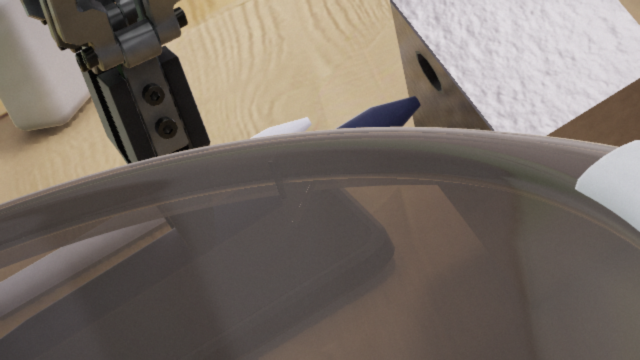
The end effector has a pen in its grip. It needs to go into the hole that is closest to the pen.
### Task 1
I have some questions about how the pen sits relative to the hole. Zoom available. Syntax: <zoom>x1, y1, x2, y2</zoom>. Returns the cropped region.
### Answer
<zoom>360, 30, 470, 140</zoom>
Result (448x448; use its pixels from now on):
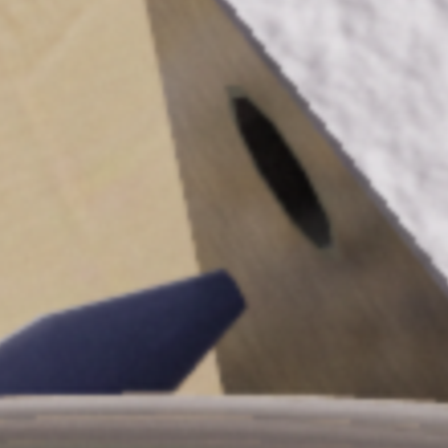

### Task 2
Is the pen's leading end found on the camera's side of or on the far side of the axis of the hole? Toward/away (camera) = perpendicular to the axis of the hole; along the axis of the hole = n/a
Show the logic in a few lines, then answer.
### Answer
Leading end at [233, 288], hole at [283, 173]
Gap along the axis ≈ 6.7 mm
Pushed straight in, it lands at [315, 238]
Its miss has a component of 6.7 px away from the camera
Scale that way ≈ 3.08 px/mm
Offset = 6.7 / 3.08 = 2.2 mm
Final answer: far side

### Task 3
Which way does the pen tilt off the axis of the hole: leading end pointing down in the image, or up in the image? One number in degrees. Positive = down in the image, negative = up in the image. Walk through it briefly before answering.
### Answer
Leading end at [233, 288]
10 mm back along its center line: [112, 363]
If it were straight, that would be at [112, 362]
The difference has a component of 1.0 px down in the image
At about 14.5 px/mm, that's 1.0 / 14.5 = 0.1 mm
Its back end leans asin(0.1 / 10) = 1° that way, so its leading end points up in the image
Final answer: -1

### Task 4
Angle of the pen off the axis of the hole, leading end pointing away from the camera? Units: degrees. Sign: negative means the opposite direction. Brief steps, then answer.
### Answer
If it were straight, the pen would be seen about 78° from end-on
It's seen about 78° from end-on
Its back end leans 78 - 78 = 0°
Final answer: 0
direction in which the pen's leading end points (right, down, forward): [0.84, -0.52, 0.15]
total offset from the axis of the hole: 5.5 mm
